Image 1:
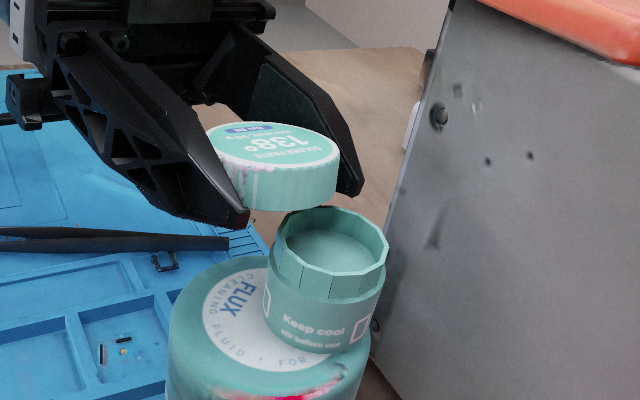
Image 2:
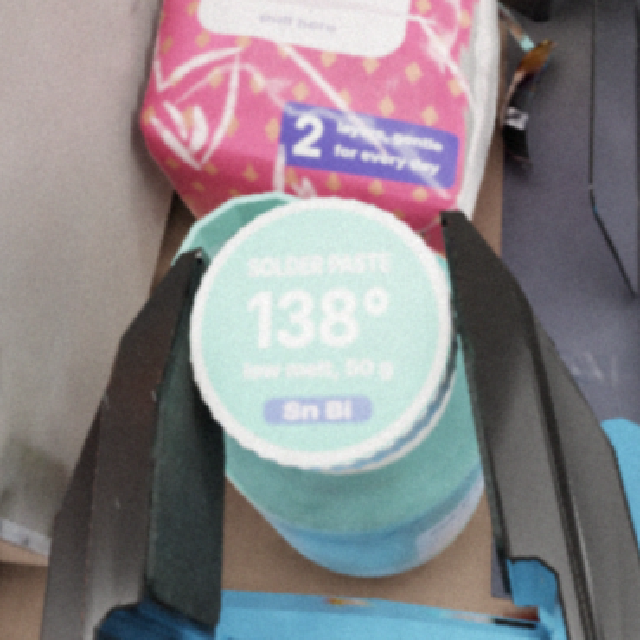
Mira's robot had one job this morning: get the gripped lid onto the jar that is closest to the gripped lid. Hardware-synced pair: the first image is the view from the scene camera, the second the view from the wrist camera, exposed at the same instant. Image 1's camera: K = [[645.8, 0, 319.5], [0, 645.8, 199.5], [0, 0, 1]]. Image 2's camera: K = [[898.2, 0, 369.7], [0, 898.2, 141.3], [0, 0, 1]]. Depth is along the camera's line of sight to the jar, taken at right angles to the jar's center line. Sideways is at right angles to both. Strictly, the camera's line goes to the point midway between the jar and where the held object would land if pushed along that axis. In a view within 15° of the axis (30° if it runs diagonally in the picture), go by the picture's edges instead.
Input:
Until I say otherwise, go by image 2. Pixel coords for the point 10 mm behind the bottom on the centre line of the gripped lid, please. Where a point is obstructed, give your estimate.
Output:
(321, 327)
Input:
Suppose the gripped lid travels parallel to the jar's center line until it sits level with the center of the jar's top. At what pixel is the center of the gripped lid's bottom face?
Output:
(340, 363)
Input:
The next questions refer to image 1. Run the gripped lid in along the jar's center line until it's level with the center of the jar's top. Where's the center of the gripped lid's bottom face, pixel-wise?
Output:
(262, 217)
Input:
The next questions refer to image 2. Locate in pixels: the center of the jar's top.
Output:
(261, 273)
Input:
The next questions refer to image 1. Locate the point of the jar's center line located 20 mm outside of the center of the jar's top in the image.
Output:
(347, 179)
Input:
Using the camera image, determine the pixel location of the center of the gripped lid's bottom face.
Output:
(267, 183)
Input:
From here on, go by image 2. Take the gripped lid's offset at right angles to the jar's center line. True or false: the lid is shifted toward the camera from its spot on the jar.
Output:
True
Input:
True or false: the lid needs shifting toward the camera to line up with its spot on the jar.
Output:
False
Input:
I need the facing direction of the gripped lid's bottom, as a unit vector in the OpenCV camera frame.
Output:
[0.13, 0.35, 0.93]
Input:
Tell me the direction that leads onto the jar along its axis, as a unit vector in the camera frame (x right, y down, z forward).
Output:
[0.07, 0.53, 0.85]
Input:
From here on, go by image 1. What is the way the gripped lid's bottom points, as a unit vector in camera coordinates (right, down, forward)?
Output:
[-0.11, 0.91, 0.39]
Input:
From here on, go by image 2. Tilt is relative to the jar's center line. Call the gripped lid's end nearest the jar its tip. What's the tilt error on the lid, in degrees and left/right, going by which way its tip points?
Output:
8° right
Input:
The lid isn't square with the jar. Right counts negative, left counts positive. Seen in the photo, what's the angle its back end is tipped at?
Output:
8°
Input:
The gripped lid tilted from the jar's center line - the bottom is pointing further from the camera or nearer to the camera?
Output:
further
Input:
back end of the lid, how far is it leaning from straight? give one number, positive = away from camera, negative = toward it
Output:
-9°
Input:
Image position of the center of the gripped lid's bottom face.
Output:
(333, 338)
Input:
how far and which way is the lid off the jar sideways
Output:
7 mm right
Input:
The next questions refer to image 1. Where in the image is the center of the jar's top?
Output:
(333, 238)
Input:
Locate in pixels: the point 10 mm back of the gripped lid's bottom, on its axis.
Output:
(270, 149)
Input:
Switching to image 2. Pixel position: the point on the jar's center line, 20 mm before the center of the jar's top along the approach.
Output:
(239, 220)
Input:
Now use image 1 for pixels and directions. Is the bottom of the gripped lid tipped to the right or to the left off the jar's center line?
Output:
right
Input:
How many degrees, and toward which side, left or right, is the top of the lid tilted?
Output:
4 degrees, left
